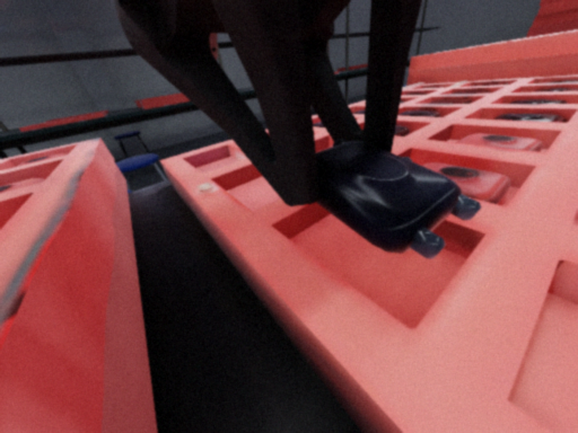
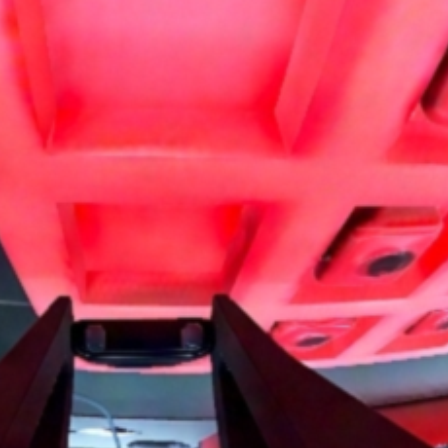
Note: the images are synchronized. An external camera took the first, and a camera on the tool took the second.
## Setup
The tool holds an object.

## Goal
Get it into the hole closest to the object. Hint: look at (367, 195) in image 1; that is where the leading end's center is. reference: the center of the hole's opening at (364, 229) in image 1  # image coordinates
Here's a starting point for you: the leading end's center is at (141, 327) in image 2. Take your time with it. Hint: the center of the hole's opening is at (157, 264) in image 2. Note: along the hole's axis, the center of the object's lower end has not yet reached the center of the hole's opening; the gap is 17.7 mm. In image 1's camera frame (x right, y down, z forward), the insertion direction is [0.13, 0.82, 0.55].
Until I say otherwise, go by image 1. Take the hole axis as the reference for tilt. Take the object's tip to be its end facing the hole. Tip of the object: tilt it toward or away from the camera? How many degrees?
Toward, 5°
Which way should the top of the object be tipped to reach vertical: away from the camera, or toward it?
away
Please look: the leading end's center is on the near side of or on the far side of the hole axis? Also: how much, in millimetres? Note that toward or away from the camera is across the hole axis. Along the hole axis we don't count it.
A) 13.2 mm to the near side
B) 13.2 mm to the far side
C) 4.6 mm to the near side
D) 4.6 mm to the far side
C
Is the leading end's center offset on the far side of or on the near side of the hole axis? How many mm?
near side, 4.6 mm
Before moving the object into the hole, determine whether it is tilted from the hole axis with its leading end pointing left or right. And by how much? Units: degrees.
left, 12°
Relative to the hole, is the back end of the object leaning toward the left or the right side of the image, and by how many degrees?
Toward the right side, 12 degrees
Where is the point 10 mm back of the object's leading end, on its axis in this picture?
(377, 167)
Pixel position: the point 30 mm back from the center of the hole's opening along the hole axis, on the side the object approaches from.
(371, 152)
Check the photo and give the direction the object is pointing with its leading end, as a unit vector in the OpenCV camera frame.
[-0.03, 0.73, 0.68]
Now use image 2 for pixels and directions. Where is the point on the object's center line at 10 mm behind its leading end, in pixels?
(141, 365)
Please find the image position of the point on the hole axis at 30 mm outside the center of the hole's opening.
(156, 370)
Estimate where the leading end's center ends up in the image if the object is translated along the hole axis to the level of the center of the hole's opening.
(142, 268)
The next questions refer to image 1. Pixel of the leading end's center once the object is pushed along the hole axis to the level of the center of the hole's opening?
(363, 237)
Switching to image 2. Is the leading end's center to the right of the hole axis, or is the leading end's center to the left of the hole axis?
left
